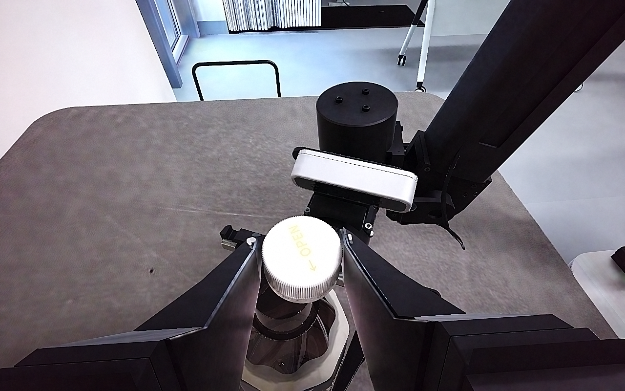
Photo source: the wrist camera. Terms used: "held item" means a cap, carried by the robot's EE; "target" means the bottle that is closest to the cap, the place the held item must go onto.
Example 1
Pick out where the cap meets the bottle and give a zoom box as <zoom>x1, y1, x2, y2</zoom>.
<zoom>180, 190, 370, 380</zoom>
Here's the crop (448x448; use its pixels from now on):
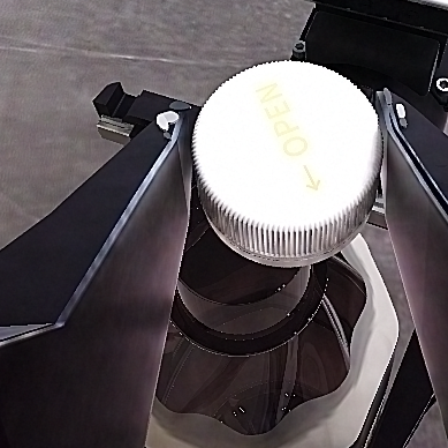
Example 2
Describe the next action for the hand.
Swing the cap's top 3° to the far side, pivoting on its bottom. Shift the cap 9 mm left and 6 mm to the near side. Then slide it straight on.
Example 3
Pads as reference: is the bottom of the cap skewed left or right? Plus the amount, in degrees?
left, 1°
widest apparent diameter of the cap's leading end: 176 px
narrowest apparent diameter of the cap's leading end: 162 px
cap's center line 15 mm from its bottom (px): [287, 136]
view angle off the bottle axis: 26°
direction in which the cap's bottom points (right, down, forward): [-0.02, 0.63, 0.78]
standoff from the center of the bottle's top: 5 mm
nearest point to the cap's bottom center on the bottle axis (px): [236, 217]
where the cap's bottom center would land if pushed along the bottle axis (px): [288, 195]
